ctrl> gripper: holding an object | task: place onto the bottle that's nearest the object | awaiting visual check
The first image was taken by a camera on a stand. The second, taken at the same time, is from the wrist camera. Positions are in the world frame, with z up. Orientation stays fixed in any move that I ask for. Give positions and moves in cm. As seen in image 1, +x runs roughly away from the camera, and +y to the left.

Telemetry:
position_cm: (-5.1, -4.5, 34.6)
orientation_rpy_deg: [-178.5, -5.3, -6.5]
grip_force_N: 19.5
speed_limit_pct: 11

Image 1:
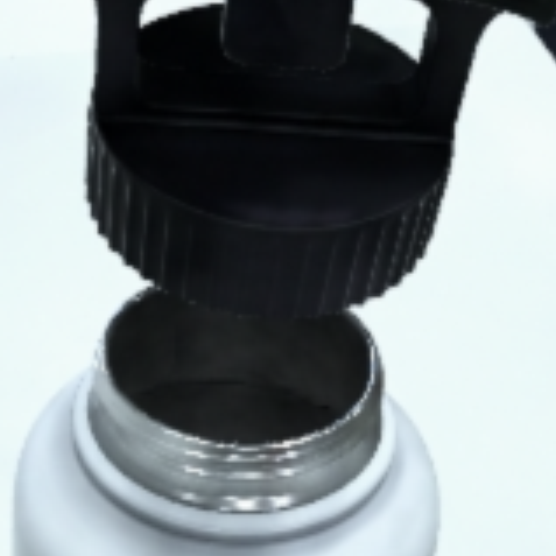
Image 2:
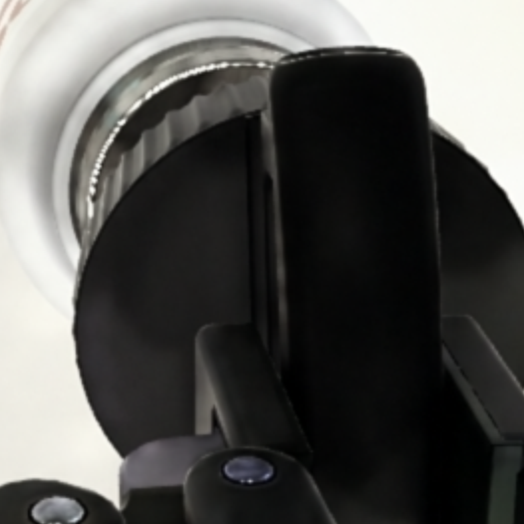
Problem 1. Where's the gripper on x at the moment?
-5.1 cm
